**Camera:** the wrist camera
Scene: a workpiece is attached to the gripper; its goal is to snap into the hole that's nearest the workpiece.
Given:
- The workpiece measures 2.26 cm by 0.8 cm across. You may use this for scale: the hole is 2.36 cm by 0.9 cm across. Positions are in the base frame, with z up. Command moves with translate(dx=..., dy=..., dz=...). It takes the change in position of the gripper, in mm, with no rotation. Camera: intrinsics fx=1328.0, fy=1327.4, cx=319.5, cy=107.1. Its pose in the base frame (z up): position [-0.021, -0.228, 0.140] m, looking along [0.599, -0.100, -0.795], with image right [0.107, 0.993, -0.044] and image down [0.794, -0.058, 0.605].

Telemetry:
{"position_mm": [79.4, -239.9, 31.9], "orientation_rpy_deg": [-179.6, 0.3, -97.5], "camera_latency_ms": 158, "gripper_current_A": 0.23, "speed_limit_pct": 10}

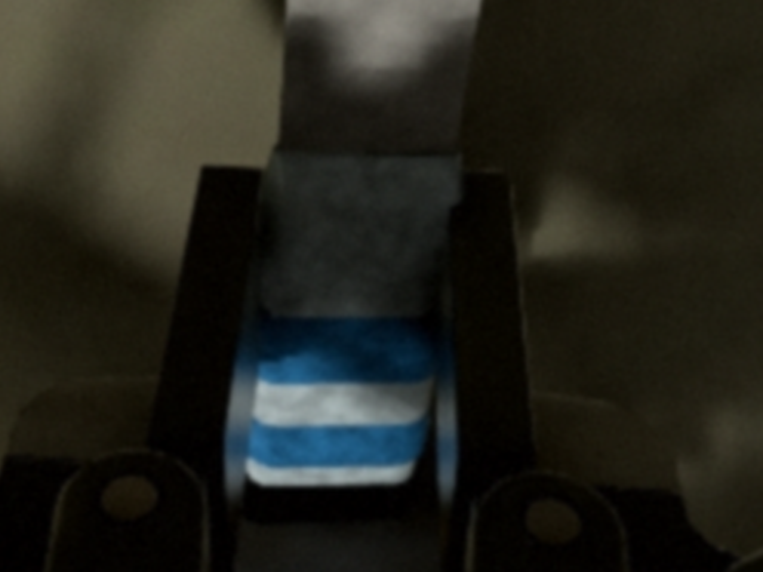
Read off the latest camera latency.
158 ms
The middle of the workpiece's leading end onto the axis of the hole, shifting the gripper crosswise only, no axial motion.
translate(dx=0.0, dy=-0.5, dz=-0.4)
